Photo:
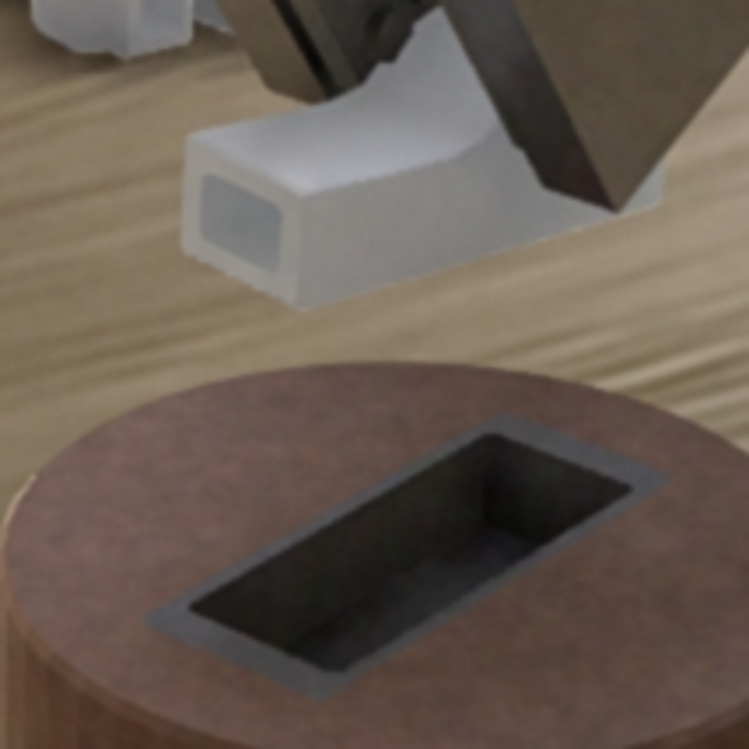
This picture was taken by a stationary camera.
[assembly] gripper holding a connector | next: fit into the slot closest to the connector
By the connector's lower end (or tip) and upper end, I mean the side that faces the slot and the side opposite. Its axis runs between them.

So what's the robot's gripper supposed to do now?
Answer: Tilt the connector's upper end 2.1° to the left and 2.7° nearer to the camera, pivoting on its lower end. Twist it 9.0° anticlockwise, as seen from its upper end. Then slide it straight in.
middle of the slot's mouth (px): x=417, y=546
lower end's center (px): x=426, y=229
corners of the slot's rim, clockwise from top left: x=182, y=608, x=490, y=430, x=638, y=488, x=336, y=675
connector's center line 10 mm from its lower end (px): x=440, y=52
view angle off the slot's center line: 60.8°
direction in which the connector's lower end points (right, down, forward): [-0.07, 0.92, 0.38]
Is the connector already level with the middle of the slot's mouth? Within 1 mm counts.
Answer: no
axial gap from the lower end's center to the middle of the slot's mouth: 19.5 mm
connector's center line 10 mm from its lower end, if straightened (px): x=433, y=55
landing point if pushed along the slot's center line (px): x=413, y=549
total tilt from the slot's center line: 3.4°
